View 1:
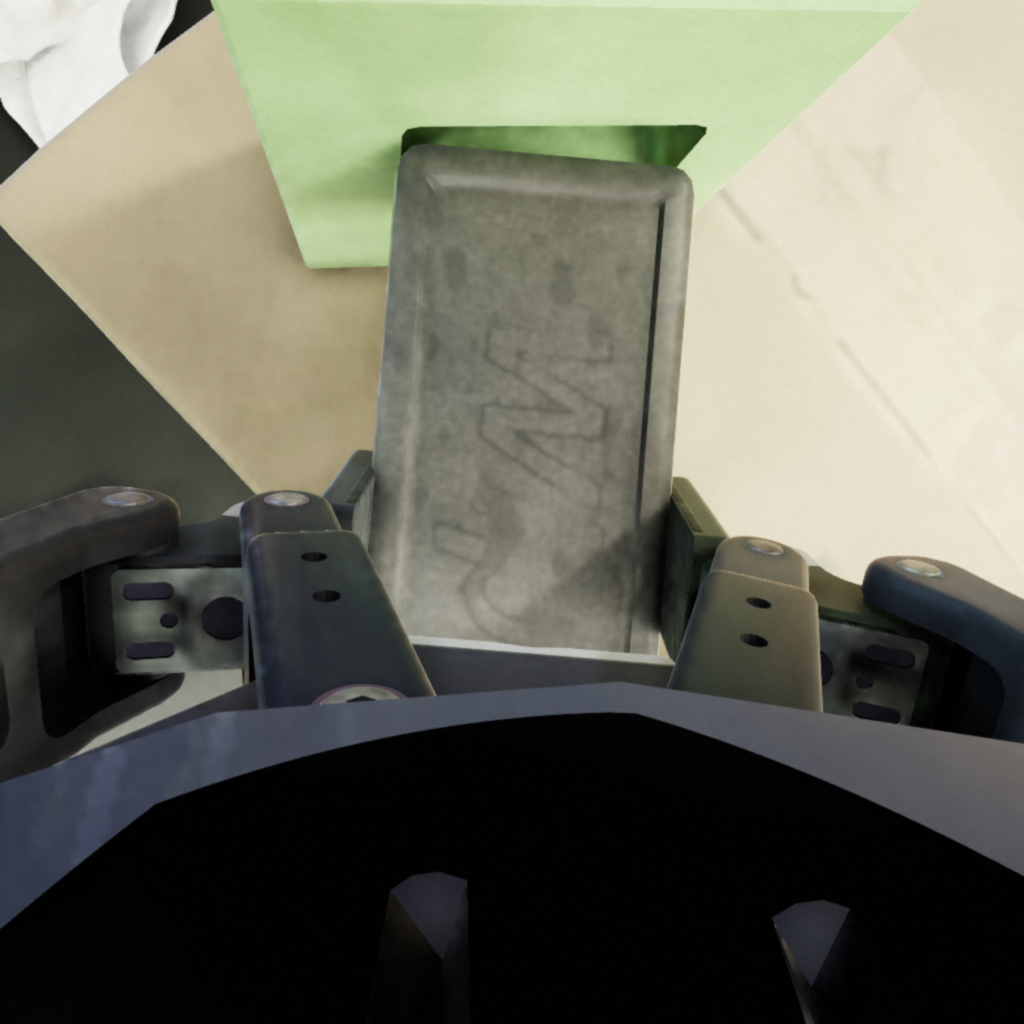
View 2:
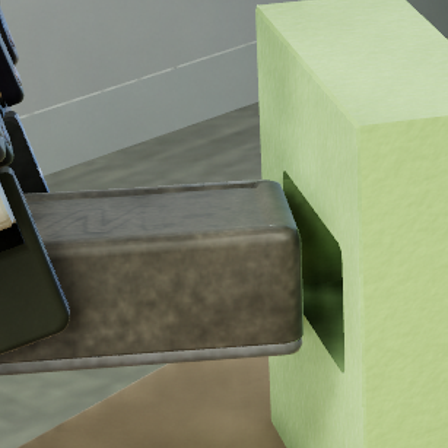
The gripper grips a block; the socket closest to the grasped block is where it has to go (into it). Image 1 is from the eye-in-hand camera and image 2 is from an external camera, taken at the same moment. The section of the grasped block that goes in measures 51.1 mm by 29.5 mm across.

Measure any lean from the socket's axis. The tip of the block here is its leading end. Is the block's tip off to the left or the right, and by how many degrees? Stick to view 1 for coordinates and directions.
The right, 9°

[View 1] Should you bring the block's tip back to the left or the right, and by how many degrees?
The left, 9°

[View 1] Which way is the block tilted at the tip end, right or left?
Right

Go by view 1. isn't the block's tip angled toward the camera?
no

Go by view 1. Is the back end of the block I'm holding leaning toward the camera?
Yes.

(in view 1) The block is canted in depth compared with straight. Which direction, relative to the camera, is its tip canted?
Away from the camera

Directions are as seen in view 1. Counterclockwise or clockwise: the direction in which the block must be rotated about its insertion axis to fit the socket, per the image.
clockwise

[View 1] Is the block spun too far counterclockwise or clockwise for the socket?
Counterclockwise

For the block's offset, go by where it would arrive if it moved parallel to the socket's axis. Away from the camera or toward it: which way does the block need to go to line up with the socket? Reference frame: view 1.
away

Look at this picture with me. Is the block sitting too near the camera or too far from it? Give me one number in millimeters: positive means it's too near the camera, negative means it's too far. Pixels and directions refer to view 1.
+1.9 mm
